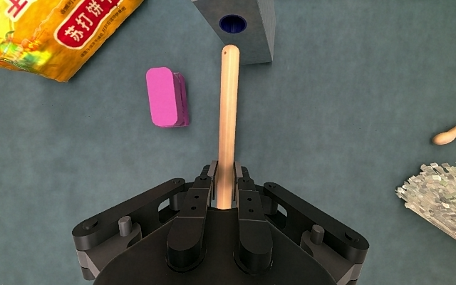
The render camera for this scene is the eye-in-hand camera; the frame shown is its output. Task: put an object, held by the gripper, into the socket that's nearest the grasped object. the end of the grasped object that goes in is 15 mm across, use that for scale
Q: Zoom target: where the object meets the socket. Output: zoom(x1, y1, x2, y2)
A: zoom(170, 0, 310, 140)
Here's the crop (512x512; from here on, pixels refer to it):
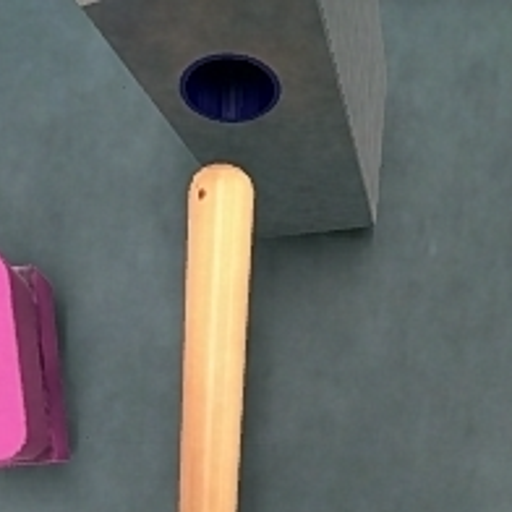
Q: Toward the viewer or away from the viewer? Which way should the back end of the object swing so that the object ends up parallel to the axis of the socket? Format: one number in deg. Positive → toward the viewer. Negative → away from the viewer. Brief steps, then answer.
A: If it were straight, the object would be seen about 63° from end-on
It's seen about 71° from end-on
Its back end leans 71 - 63 = 8° away from the viewer, so its leading end points toward the viewer
Final answer: 8
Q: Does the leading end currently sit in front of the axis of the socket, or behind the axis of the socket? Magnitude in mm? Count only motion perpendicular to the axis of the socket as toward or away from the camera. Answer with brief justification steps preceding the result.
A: Leading end at (222, 168), socket at (229, 91)
Gap along the axis ≈ 10.9 mm
Pushed straight in, it lands at (225, 117)
Its miss has a component of 26.6 px away from the viewer
Scale that way ≈ 2.95 px/mm
Offset = 26.6 / 2.95 = 9.0 mm
Final answer: Behind, 9.0 mm
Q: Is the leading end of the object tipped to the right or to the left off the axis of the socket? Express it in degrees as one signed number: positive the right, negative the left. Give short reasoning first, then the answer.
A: Leading end at (222, 168)
50 mm back along its center line: (212, 391)
If it were straight, that would be at (211, 389)
The difference has a component of 1.0 px to the right
At about 4.09 px/mm, that's 1.0 / 4.09 = 0.2 mm
Its back end leans asin(0.2 / 50) = 0° that way
Final answer: 0
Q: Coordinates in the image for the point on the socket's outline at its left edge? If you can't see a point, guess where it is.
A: (185, 88)
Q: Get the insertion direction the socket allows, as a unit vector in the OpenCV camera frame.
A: [0.05, -0.99, -0.10]
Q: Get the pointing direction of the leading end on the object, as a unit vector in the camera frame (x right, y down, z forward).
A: [0.05, -0.97, -0.23]
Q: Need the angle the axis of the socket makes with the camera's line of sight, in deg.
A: 58°
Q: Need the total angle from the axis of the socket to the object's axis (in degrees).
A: 7°
